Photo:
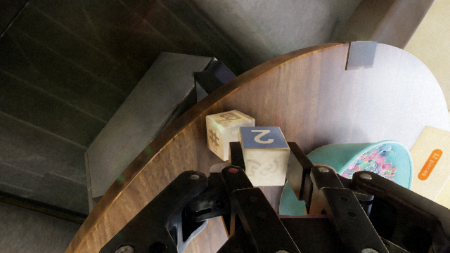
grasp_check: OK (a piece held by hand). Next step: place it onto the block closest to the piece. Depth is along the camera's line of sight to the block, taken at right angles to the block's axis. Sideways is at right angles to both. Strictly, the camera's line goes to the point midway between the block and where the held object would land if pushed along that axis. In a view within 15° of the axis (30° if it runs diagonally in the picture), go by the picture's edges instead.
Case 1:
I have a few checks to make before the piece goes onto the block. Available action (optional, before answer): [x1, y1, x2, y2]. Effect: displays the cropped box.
[190, 70, 300, 180]
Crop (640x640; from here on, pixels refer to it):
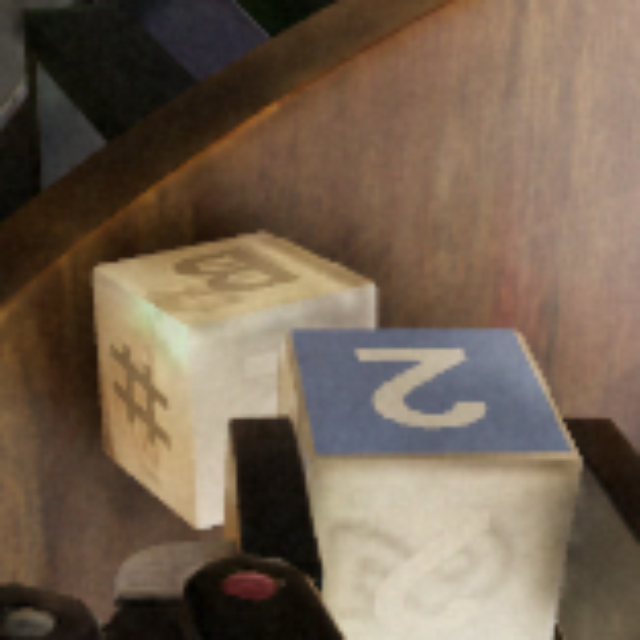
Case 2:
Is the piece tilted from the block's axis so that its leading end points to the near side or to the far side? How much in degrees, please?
17° to the far side
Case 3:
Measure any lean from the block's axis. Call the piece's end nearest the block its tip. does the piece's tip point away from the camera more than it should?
yes
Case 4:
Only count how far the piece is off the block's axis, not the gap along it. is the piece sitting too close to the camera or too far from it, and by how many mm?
too far from the camera, 3 mm
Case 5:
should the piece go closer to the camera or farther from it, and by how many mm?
closer to the camera, 3 mm
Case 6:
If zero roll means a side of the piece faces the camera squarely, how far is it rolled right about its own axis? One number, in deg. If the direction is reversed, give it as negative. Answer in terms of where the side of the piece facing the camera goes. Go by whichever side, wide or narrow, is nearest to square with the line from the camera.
19
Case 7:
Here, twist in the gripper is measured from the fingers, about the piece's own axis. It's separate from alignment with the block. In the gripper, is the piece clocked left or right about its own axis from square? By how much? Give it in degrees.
0°
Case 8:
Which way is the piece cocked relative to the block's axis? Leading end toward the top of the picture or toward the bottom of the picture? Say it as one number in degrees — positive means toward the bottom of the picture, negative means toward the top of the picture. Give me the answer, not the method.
-22
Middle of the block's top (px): [288, 406]
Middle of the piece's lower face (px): [390, 429]
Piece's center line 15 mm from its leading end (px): [410, 497]
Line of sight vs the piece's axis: 33°
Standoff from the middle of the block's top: 16 mm
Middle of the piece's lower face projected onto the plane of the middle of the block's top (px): [322, 388]
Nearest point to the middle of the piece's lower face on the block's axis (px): [355, 449]
